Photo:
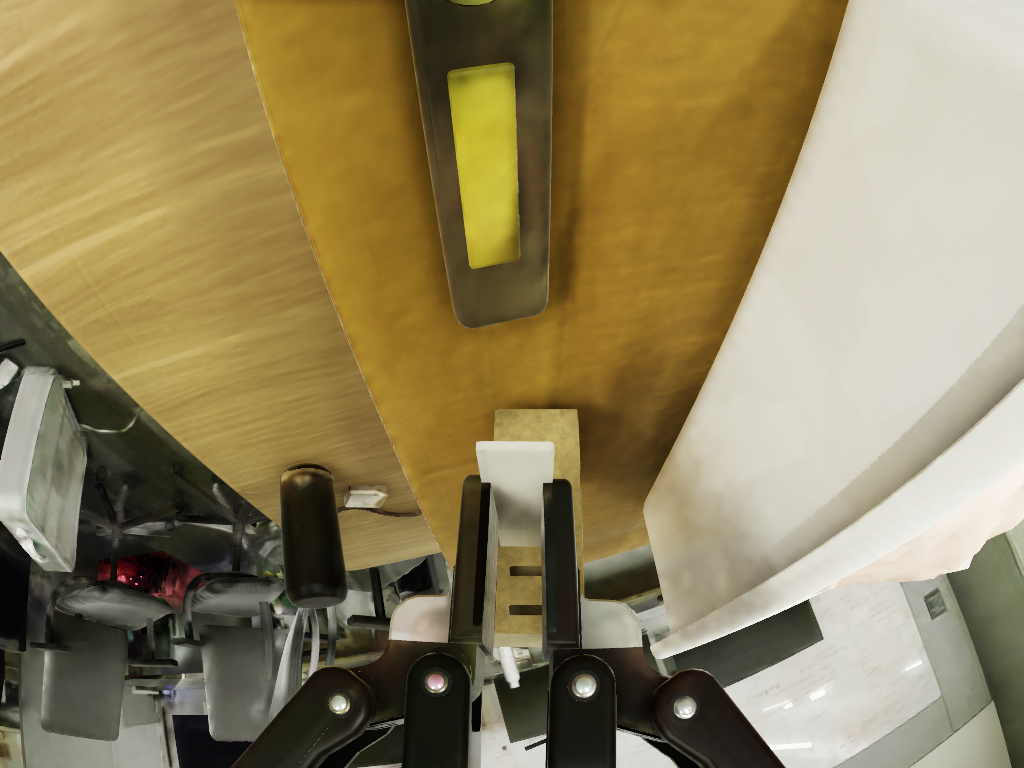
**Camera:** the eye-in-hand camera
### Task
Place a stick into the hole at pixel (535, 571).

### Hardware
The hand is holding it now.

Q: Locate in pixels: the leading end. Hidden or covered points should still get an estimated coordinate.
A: [521, 544]
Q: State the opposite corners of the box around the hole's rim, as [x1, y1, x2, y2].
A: [509, 565, 560, 576]
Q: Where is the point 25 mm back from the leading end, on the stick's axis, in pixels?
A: [519, 509]
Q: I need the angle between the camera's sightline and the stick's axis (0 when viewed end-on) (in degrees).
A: 20°
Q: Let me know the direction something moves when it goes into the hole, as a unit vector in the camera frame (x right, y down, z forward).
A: [0.03, 0.56, 0.83]
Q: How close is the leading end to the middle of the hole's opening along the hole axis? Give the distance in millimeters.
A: Unclear when looking along the axis: roughly 18 to 36 mm. A side view would help.
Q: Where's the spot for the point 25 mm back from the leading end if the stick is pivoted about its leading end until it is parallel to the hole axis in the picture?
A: [520, 514]
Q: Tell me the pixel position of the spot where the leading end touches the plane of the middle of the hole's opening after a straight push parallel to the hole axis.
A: [522, 563]
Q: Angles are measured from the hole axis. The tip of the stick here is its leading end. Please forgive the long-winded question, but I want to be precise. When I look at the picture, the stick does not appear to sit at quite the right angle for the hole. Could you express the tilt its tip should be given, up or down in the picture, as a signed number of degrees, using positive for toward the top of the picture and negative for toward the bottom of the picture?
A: +3°
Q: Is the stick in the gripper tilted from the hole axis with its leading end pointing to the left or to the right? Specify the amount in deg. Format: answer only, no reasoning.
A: 0°
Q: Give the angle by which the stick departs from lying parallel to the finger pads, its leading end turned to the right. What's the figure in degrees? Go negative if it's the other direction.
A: 0
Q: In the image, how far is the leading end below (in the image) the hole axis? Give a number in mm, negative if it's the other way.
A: -2.5
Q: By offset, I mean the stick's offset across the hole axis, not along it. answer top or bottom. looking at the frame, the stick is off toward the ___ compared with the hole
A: top
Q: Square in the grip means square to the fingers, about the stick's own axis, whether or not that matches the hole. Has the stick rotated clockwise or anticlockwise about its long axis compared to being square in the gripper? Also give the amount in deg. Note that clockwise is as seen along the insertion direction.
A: 0°
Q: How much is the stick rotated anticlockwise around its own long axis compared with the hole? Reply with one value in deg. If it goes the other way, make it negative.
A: 0
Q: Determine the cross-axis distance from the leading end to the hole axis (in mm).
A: 4.8 mm
